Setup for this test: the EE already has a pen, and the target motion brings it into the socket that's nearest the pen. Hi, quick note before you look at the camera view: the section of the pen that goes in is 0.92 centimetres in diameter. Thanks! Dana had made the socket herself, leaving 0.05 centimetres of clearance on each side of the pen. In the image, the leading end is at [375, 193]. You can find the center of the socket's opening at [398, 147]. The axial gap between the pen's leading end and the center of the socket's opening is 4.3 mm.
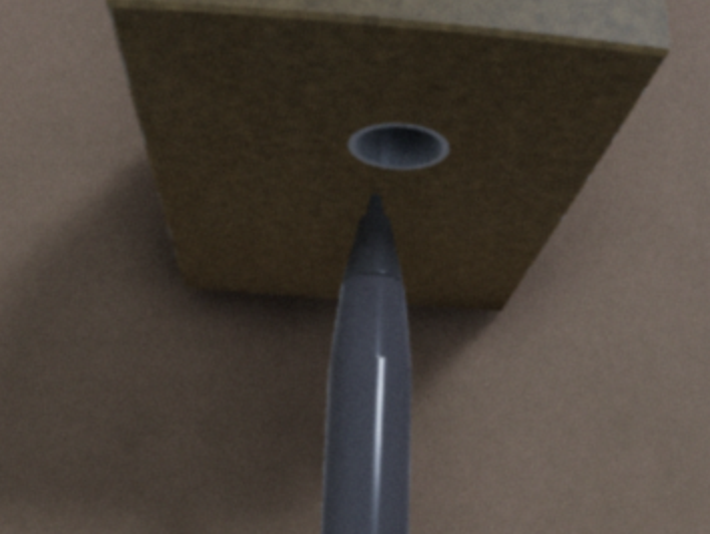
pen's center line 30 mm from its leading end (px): [368, 439]
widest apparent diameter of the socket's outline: 88 px
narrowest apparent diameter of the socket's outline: 40 px
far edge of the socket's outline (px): [397, 166]
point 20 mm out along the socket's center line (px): [391, 309]
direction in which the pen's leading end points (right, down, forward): [0.03, -0.91, 0.42]
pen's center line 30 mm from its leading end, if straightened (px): [361, 442]
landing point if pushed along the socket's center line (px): [377, 161]
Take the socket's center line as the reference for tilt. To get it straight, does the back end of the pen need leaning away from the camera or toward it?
Away from the camera
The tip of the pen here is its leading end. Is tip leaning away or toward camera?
away
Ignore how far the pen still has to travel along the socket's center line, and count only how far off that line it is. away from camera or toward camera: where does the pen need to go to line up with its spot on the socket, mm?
toward camera, 4.0 mm
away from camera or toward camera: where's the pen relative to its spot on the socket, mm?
away from camera, 4.0 mm
